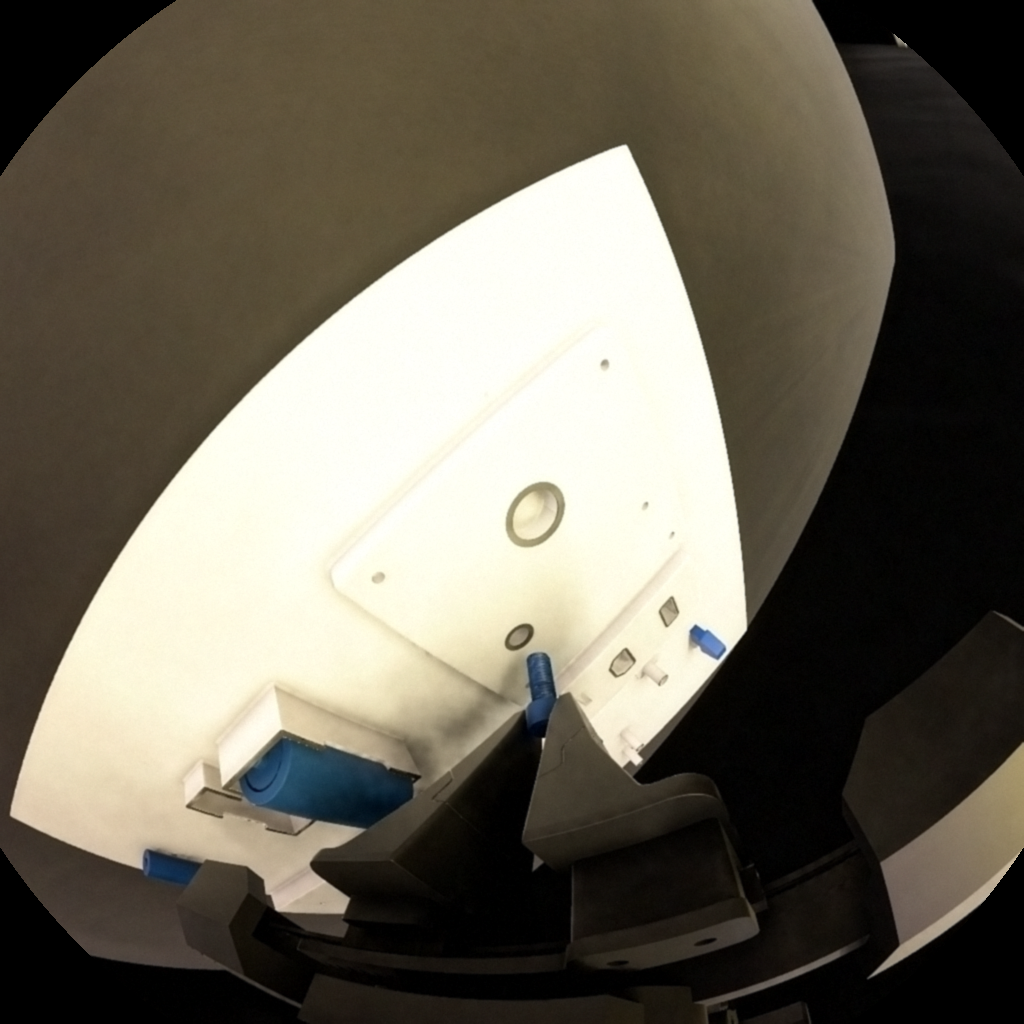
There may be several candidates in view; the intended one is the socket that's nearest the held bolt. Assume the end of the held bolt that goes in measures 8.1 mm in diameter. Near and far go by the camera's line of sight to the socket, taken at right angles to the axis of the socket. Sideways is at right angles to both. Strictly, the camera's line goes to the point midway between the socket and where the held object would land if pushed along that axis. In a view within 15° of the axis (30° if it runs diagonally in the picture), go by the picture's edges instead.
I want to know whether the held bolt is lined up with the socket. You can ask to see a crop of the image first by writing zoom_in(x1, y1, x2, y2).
zoom_in(450, 620, 620, 790)
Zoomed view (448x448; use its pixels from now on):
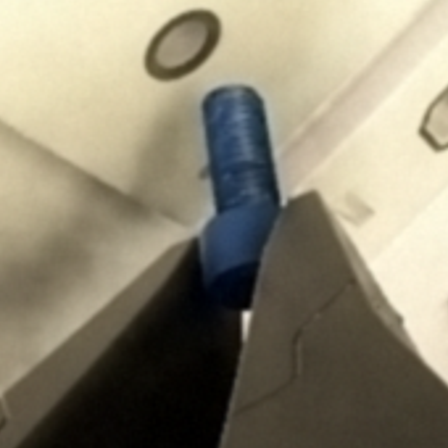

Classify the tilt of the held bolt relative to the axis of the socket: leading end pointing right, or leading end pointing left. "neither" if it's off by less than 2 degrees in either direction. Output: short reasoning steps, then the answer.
Leading end at [232, 103]
20 mm back along its center line: [251, 228]
If it were straight, that would be at [324, 202]
The difference has a component of 70.8 px left
At about 8.27 px/mm, that's 70.8 / 8.27 = 8.6 mm
Its tail end leans asin(8.6 / 20) = 25° that way, so its leading end points right
Final answer: right

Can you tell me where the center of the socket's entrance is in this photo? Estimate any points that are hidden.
[183, 45]

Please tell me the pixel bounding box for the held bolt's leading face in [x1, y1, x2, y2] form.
[201, 83, 263, 122]

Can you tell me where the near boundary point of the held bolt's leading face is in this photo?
[219, 86]

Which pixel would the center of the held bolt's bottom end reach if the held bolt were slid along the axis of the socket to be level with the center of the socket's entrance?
[179, 45]

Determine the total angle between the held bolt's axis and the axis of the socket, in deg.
27 degrees
